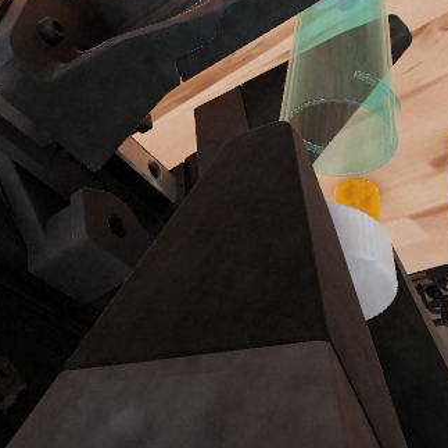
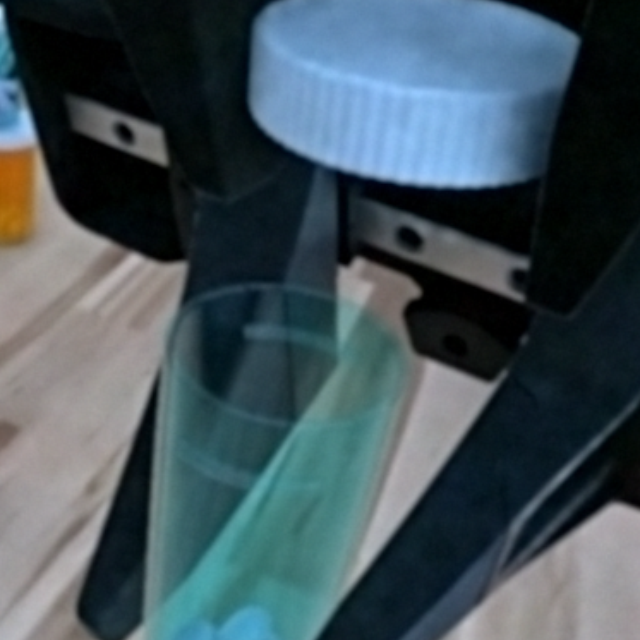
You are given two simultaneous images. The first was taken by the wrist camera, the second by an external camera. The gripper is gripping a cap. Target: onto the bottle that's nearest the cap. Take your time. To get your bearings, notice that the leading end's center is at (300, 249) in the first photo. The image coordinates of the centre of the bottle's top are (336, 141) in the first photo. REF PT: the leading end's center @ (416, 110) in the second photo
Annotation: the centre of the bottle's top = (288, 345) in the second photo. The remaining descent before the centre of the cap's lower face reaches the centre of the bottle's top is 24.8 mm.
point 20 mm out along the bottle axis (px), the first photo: (331, 239)
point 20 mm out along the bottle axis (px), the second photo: (325, 145)
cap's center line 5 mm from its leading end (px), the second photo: (423, 50)
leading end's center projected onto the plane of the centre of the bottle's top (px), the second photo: (357, 365)
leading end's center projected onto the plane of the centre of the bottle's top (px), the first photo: (313, 122)
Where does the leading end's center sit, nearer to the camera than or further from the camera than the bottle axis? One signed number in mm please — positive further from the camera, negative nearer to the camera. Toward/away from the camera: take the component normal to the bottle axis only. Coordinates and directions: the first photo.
-4.8
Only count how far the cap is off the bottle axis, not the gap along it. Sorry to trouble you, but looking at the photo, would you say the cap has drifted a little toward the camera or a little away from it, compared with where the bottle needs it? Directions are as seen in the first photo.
toward
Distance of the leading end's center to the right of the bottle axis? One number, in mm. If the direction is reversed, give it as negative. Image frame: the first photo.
-4.6
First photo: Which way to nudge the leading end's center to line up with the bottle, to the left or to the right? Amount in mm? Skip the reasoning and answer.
right, 4.6 mm
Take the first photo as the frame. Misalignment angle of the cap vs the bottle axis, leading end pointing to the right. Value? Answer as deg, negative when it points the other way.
-6.6
